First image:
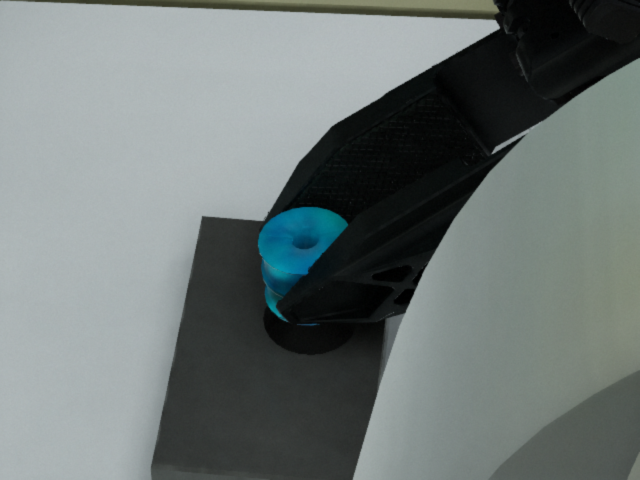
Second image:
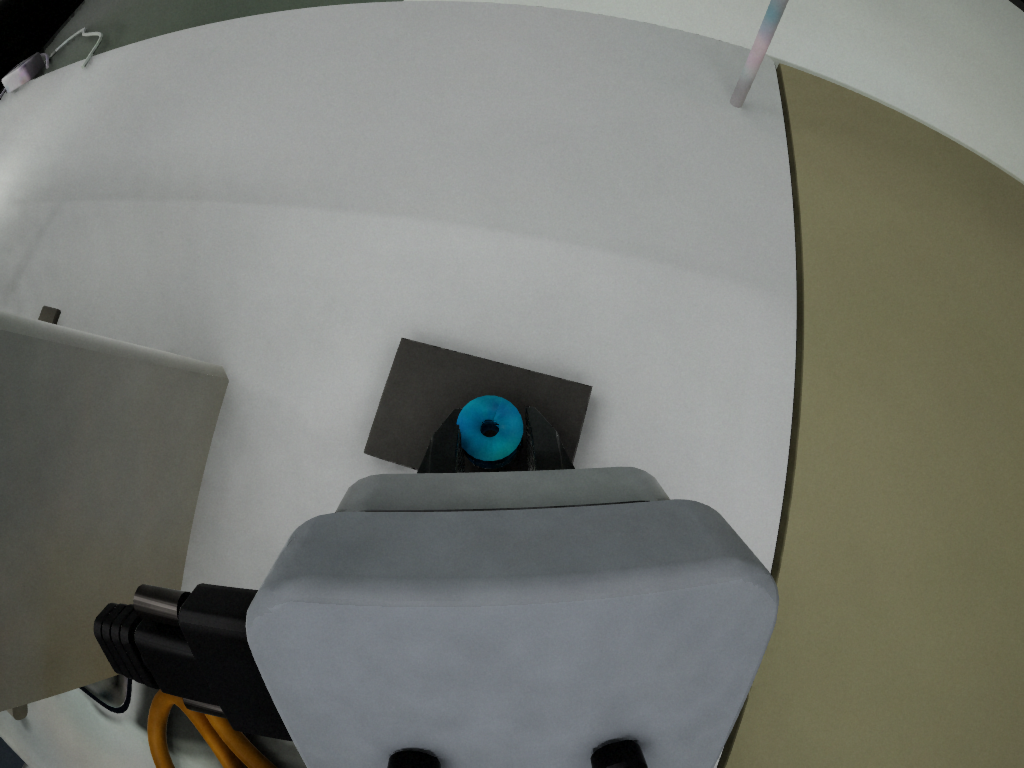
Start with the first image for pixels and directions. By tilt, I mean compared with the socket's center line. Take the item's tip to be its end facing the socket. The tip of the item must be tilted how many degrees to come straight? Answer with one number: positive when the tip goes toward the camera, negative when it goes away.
-2.8°
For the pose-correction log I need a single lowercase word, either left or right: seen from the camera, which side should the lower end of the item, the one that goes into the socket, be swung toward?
left
